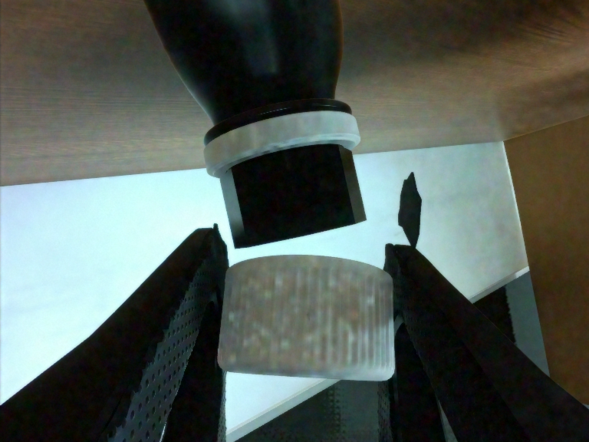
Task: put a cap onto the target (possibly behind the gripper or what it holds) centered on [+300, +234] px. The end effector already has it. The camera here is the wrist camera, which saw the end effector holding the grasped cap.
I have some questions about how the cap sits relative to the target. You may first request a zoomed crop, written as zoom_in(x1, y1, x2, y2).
zoom_in(150, 182, 410, 442)
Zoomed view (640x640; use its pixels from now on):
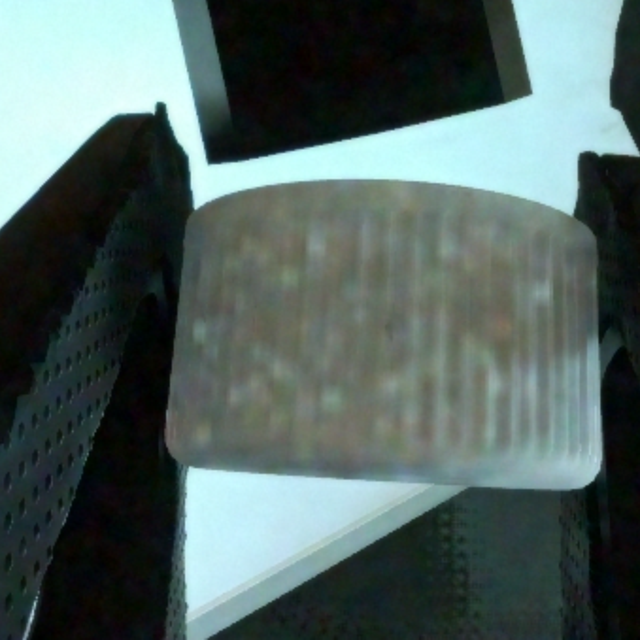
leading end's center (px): [389, 242]
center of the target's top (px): [369, 129]
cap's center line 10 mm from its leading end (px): [383, 378]
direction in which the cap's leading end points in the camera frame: [0.05, -0.92, 0.40]
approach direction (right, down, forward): [-0.21, -0.98, 0.01]
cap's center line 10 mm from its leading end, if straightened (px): [417, 370]
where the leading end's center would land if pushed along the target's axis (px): [364, 130]

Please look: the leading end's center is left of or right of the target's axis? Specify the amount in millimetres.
0.4 mm left

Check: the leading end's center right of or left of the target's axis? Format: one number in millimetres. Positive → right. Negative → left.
-0.4

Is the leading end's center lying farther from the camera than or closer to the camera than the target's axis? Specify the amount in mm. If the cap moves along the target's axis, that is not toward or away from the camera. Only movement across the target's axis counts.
Hard to tell from this view: somewhere between 15.0 mm closer and 7.0 mm farther. A closer look or another angle would help.

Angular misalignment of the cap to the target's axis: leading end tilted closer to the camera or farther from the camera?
farther

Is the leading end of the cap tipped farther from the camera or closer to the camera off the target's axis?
farther

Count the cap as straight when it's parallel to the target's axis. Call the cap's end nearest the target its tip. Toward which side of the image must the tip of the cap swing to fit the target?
Left

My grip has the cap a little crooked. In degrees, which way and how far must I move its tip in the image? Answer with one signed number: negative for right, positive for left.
14°

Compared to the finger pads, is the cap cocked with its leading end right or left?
right
